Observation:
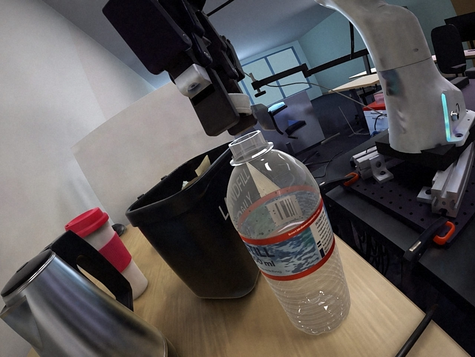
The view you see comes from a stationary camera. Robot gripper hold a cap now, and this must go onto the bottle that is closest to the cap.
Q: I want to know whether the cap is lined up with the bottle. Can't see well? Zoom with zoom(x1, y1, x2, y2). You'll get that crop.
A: zoom(190, 70, 290, 170)
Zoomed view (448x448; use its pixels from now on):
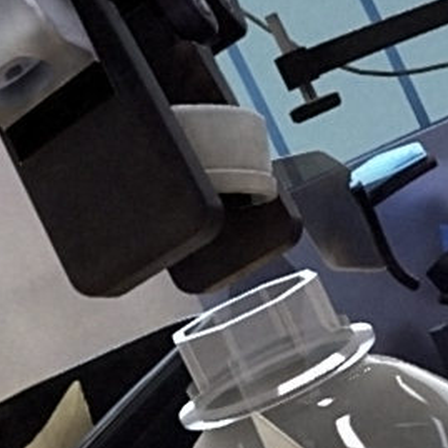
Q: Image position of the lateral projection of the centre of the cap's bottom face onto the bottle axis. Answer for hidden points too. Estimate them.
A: (191,200)
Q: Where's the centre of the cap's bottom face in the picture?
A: (178,205)
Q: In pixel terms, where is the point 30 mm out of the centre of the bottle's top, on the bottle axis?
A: (149,115)
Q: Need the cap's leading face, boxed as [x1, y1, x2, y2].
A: [79, 190, 277, 219]
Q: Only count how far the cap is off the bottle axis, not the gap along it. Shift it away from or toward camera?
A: Toward
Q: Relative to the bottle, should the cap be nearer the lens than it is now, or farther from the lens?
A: Nearer
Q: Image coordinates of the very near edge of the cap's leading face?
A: (177,193)
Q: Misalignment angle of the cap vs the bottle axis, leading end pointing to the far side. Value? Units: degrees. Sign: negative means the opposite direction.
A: -8
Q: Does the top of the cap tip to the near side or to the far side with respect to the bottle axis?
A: Far side
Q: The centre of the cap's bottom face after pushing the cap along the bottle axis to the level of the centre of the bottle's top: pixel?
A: (228,307)
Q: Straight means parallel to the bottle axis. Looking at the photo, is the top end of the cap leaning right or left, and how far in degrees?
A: Right, 21°
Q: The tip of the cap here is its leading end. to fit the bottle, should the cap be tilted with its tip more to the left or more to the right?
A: right
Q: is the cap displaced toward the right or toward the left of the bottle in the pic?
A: toward the left
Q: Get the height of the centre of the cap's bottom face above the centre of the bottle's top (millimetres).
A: 17 mm
